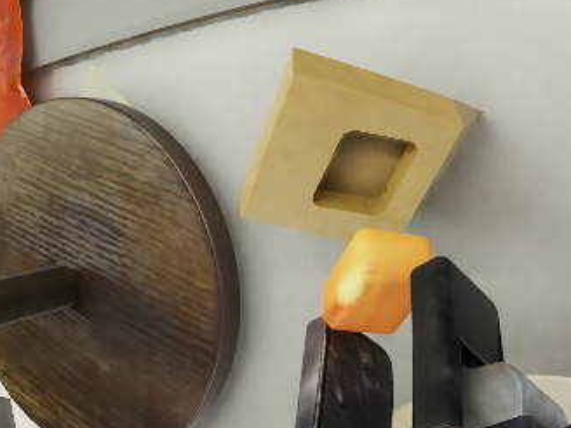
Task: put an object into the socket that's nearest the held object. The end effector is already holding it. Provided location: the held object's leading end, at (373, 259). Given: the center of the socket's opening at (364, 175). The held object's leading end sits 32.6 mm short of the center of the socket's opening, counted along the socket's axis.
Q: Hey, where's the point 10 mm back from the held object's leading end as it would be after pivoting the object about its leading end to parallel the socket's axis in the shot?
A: (378, 295)
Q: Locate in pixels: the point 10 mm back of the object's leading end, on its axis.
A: (378, 297)
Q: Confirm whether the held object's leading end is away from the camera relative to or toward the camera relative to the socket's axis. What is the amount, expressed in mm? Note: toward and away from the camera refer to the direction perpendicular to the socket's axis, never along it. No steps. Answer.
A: toward, 2.3 mm
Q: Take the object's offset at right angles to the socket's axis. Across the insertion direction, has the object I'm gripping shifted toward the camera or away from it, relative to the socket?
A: It has shifted toward the camera.
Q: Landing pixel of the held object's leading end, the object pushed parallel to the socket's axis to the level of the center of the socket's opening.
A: (361, 167)
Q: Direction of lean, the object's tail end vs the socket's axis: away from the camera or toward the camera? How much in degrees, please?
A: away, 4.7°
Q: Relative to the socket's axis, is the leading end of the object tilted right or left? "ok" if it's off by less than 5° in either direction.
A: ok
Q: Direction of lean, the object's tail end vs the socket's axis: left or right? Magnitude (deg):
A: left, 0.6°
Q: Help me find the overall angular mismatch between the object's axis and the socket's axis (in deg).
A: 4.7°
